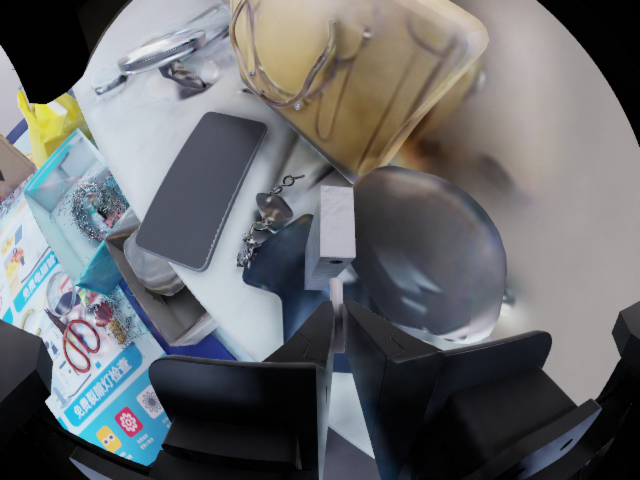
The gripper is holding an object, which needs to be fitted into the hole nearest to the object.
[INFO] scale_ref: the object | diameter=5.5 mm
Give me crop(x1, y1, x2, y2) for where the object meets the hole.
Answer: crop(260, 240, 380, 360)
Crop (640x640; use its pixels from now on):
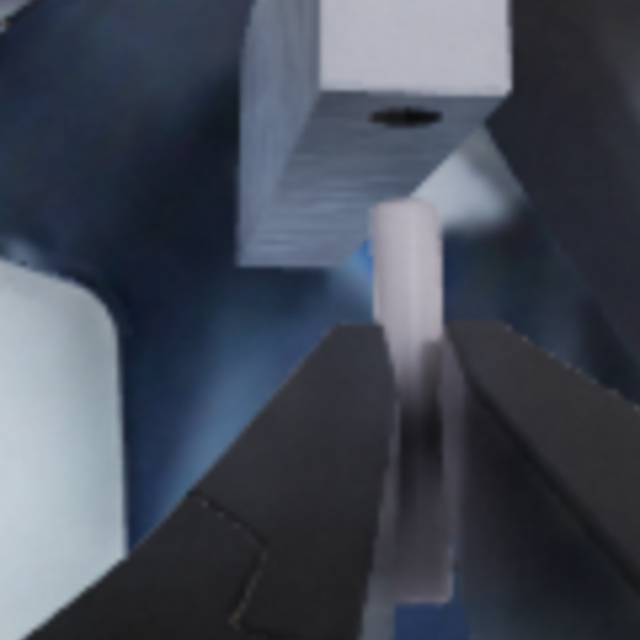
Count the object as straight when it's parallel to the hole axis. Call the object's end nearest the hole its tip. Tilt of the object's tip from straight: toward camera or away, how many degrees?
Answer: Away, 4.8°
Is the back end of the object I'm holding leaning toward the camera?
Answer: Yes.
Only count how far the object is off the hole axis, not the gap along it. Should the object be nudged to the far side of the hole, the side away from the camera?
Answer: No
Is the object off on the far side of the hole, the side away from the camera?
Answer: Yes
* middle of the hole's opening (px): (406, 117)
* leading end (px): (404, 205)
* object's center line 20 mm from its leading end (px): (412, 445)
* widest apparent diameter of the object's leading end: 66 px
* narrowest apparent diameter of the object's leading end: 17 px
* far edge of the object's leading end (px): (405, 214)
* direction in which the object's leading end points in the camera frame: [-0.01, -0.92, 0.40]
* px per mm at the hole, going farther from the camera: 2.9
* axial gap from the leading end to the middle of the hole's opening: 0.0063 m
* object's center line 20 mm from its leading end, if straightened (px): (404, 446)
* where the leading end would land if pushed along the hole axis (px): (404, 132)
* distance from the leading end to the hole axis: 0.0051 m
